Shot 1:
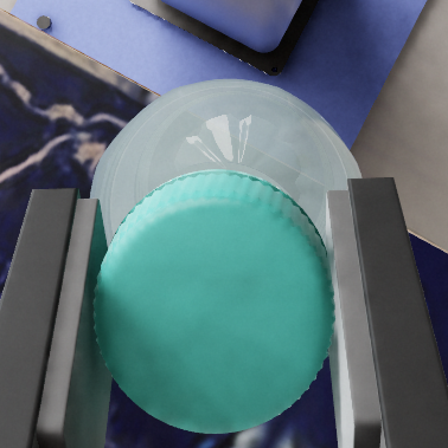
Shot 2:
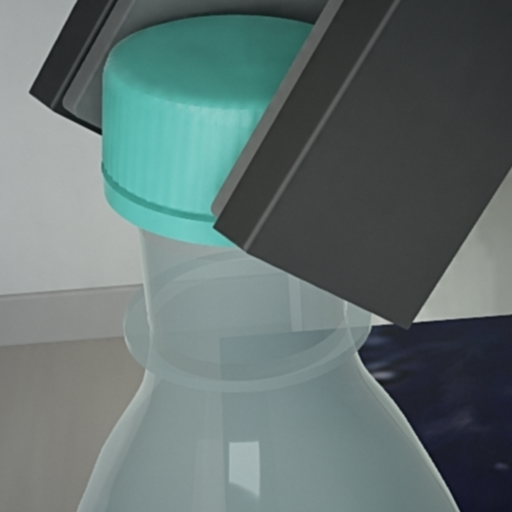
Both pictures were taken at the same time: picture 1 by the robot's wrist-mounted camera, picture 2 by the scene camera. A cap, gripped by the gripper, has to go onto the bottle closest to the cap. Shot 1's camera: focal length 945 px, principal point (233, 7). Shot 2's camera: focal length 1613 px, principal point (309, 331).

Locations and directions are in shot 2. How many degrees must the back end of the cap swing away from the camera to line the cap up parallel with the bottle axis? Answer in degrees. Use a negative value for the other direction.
-3

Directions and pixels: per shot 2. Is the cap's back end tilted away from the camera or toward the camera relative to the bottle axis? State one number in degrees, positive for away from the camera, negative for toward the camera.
3

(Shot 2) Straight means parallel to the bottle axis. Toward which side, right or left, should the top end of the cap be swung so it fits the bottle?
left

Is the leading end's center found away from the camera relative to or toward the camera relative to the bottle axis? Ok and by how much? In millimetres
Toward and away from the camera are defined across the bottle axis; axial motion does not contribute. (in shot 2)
0.8 mm away

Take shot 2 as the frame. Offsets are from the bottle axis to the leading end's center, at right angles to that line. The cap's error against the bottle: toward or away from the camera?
Away
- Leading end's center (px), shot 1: (217, 280)
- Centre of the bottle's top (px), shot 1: (218, 258)
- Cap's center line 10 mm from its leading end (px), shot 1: (215, 300)
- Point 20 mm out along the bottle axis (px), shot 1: (213, 279)
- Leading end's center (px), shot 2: (239, 185)
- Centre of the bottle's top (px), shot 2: (247, 308)
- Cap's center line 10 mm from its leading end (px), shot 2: (240, 109)
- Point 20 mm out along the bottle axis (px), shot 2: (235, 168)
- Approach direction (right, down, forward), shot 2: [0.05, 0.84, 0.54]
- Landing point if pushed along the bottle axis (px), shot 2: (249, 304)
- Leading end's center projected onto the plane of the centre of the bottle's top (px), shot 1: (221, 262)

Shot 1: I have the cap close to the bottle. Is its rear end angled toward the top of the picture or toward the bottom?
Bottom

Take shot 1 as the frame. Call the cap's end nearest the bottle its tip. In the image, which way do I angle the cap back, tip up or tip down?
Tip down
